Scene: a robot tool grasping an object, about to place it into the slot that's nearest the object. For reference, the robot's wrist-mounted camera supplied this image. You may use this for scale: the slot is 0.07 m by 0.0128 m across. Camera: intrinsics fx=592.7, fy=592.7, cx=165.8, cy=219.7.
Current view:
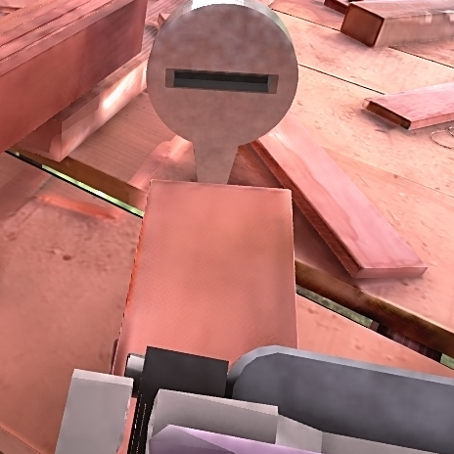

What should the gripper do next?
Tilt the object's back end 5.0° nearer to the camera, pivoting on its leading end. Move the object 10.0 mm further from the camera. Then guide it straight in.

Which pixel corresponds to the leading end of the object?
x=219, y=191

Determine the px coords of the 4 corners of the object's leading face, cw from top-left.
x=150, y=177, x=291, y=188, x=287, y=206, x=150, y=195

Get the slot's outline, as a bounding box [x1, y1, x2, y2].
[172, 69, 271, 92]

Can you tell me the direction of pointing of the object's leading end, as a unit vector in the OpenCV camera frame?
[0.10, -0.65, 0.75]

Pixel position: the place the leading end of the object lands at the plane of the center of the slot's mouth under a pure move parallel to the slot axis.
x=222, y=67

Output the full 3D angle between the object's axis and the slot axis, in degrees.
5.0°
